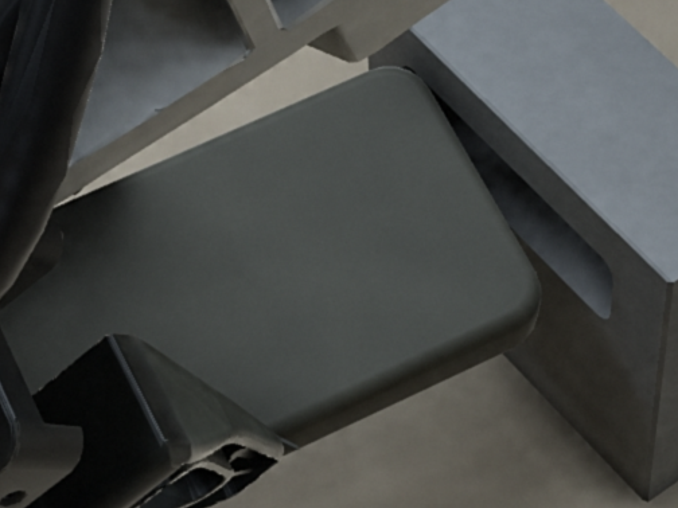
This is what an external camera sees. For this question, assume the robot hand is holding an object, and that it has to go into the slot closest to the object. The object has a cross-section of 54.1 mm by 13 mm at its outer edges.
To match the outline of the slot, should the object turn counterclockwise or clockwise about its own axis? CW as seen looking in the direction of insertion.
Counterclockwise

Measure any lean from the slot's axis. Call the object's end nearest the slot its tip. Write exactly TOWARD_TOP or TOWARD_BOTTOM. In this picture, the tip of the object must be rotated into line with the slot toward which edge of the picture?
TOWARD_TOP

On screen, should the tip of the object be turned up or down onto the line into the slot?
up

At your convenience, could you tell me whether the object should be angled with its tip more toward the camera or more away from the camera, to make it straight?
Away

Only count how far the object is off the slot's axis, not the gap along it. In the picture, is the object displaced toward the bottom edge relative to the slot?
No

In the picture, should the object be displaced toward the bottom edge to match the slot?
Yes

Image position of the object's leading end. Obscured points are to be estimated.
[481, 189]

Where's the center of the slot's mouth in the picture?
[503, 190]

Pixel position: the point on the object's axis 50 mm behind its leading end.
[216, 309]

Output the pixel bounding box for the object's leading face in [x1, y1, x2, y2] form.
[417, 69, 548, 310]

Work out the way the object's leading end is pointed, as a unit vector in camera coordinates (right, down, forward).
[0.88, -0.41, 0.22]

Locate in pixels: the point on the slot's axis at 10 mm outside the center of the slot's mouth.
[458, 219]

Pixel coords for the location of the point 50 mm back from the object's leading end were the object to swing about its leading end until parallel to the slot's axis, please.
[242, 339]

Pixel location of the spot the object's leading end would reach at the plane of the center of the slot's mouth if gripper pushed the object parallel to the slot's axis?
[499, 178]

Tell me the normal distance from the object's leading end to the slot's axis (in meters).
0.0024 m
